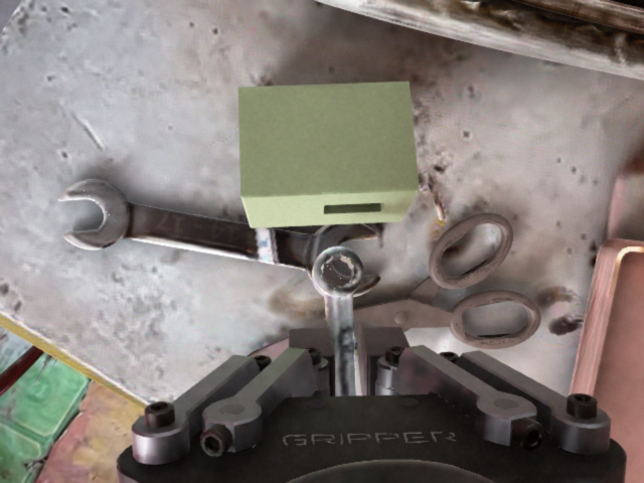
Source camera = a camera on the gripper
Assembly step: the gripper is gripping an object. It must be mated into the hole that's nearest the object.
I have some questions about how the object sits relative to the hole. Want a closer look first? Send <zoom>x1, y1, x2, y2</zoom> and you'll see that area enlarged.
<zoom>190, 173, 500, 483</zoom>
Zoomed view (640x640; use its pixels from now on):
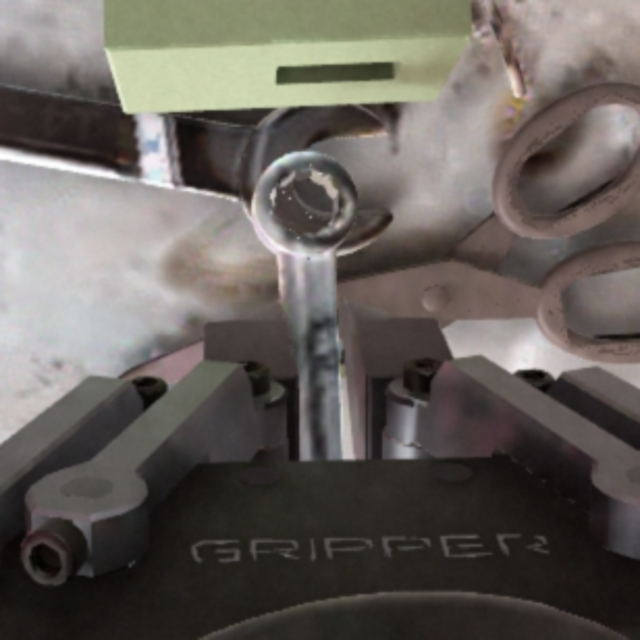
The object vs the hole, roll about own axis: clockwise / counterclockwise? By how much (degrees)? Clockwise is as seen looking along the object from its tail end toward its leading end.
3° clockwise
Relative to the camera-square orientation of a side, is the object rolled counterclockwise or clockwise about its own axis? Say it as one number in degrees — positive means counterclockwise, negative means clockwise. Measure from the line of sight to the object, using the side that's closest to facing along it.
-6
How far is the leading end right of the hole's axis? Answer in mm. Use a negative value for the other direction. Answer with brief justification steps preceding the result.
Leading end at [302, 155], hole at [337, 73]
Gap along the axis ≈ 13.9 mm
Pushed straight in, it lands at [297, 78]
Its miss has a component of 39.9 px left
Scale that way ≈ 5.69 px/mm
Offset = 39.9 / 5.69 = 7.0 mm
=> -7.0
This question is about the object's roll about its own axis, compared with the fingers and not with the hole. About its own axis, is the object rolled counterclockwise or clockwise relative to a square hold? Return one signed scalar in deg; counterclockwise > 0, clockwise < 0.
-3
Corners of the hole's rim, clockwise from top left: [277, 66], [402, 61], [394, 79], [275, 84]
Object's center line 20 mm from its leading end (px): [309, 269]
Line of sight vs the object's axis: 77°
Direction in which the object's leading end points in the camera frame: [-0.05, -0.97, 0.24]
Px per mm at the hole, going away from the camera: 1.6
